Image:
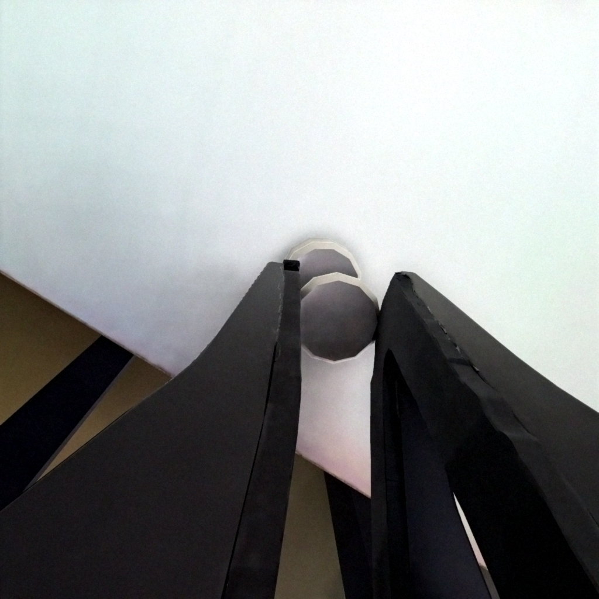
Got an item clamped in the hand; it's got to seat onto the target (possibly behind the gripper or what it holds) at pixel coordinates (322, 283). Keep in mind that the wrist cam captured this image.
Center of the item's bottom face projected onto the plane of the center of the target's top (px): (328, 303)
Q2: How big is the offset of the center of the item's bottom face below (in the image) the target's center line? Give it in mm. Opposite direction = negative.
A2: 4.0
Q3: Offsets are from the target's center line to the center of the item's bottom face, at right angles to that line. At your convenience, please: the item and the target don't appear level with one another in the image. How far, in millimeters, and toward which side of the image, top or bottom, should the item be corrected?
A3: Toward the top, 4.0 mm
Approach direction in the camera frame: [-0.05, -0.25, 0.97]
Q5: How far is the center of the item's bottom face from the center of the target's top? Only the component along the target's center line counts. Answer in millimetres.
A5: Can't tell exactly from nearly end-on: roughly 1 to 12 mm. A side view would help.
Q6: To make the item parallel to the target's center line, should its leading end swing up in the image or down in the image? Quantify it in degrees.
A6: Up, 4 degrees
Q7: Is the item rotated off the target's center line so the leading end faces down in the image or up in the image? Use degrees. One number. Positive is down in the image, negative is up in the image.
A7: 4
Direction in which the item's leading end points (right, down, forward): [-0.03, -0.18, 0.98]
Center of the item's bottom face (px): (333, 315)
